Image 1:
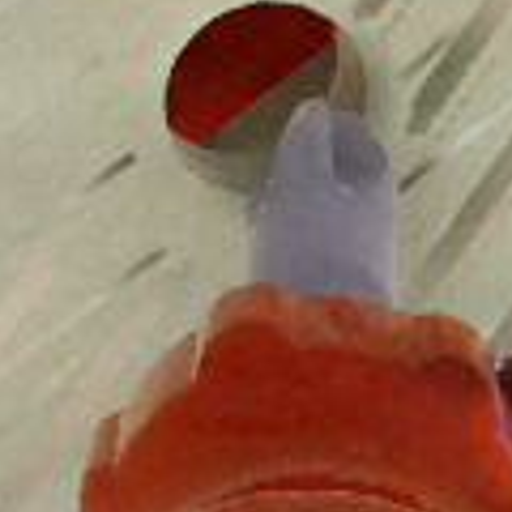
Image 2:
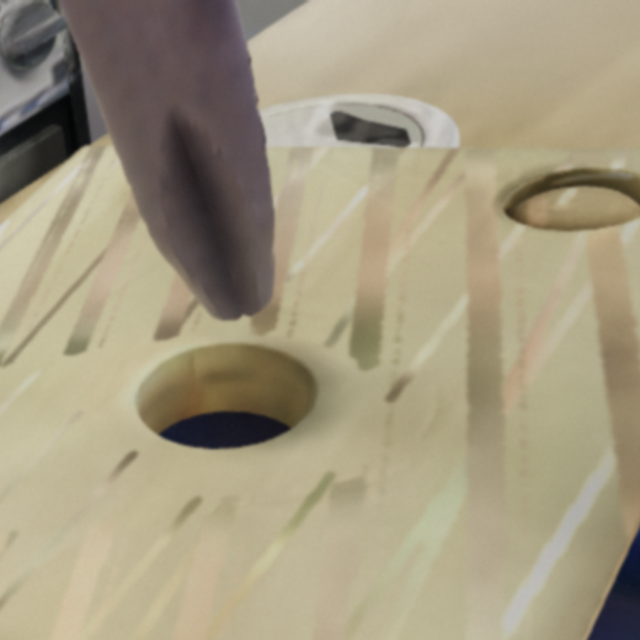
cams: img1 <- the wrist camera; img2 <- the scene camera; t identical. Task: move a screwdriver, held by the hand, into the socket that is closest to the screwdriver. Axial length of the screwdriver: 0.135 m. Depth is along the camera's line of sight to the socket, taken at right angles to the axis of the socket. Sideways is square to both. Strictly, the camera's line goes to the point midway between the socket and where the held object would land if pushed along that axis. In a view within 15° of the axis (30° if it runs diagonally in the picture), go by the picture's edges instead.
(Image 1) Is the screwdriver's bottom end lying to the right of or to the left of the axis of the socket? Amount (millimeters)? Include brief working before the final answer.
Leading end at (323, 128), socket at (265, 99)
Gap along the axis ≈ 8.7 mm
Pushed straight in, it lands at (295, 89)
Its miss has a component of 30.0 px to the right
Scale that way ≈ 13.54 px/mm
Offset = 30.0 / 13.54 = 2.2 mm
Answer: Right, 2.2 mm
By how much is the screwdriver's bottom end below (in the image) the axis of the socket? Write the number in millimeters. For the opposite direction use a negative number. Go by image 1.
-0.5
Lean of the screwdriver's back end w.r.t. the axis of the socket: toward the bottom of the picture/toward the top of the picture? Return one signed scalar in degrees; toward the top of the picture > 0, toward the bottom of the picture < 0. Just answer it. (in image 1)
-1
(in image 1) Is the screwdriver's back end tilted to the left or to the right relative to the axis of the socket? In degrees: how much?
Left, 13°
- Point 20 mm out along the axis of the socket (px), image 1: (329, 193)
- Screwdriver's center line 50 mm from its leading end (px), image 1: (320, 441)
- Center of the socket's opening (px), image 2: (221, 392)
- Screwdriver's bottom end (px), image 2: (242, 304)
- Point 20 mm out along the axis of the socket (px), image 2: (217, 198)
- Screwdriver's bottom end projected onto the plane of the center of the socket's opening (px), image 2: (242, 380)
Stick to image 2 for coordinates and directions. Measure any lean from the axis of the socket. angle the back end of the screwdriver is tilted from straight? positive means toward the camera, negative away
+7°
